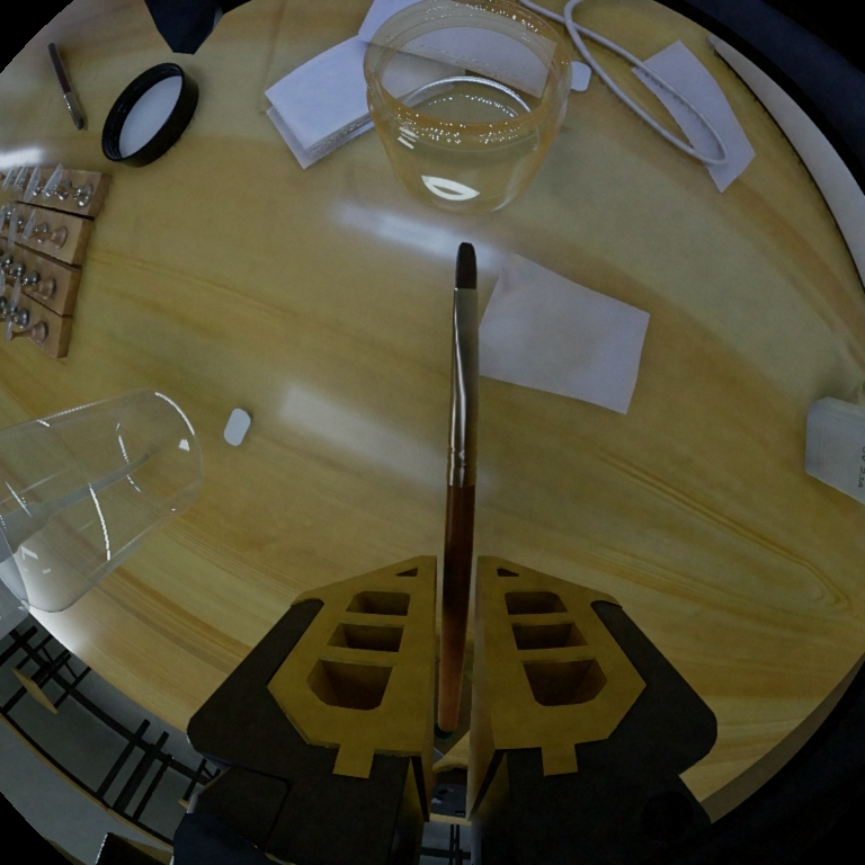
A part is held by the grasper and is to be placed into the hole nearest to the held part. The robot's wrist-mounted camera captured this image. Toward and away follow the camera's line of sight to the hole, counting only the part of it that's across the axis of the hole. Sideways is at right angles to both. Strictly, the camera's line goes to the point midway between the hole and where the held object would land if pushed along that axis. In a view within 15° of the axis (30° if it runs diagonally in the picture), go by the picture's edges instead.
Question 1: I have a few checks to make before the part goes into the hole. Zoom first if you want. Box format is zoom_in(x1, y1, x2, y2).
zoom_in(380, 670, 500, 790)
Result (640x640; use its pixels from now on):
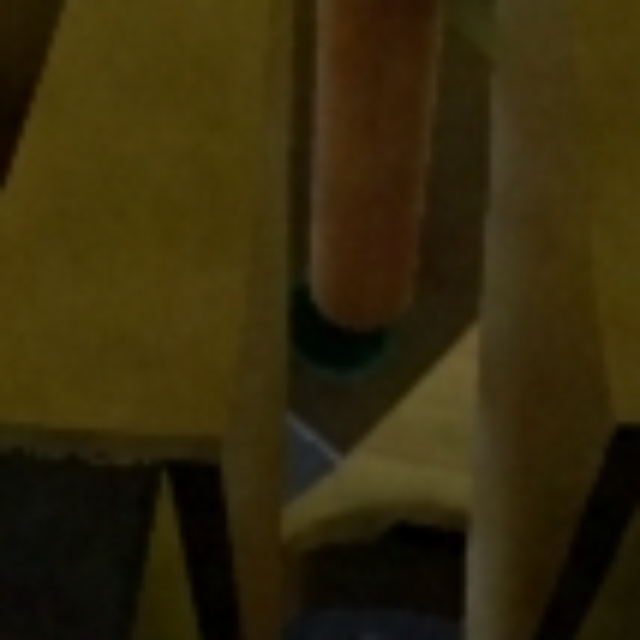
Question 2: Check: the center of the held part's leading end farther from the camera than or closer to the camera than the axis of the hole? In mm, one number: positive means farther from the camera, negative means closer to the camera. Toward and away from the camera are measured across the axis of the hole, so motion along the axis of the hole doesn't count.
0
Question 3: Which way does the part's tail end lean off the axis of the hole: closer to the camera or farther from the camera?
closer
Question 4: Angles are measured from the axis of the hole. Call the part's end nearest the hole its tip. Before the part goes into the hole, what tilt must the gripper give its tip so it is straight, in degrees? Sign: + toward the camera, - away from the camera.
+19°
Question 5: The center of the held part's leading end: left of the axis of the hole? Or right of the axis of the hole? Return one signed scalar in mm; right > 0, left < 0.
0
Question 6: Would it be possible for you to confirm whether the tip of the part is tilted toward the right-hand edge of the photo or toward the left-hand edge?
It is tilted toward the right-hand edge.
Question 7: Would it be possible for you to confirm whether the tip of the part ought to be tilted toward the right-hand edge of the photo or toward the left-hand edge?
It ought to be tilted toward the left-hand edge.
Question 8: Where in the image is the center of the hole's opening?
[334, 324]
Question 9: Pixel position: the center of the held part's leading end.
[360, 297]
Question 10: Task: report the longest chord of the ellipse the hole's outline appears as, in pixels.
112
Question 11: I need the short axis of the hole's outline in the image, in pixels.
86
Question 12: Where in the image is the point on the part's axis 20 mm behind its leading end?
[370, 169]
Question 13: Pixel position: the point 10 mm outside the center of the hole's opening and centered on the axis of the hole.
[398, 264]
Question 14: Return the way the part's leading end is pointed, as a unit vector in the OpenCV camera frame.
[0.00, 0.94, 0.35]
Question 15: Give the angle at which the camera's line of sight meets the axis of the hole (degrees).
39
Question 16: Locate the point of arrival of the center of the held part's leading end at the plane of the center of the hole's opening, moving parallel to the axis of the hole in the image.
[331, 324]
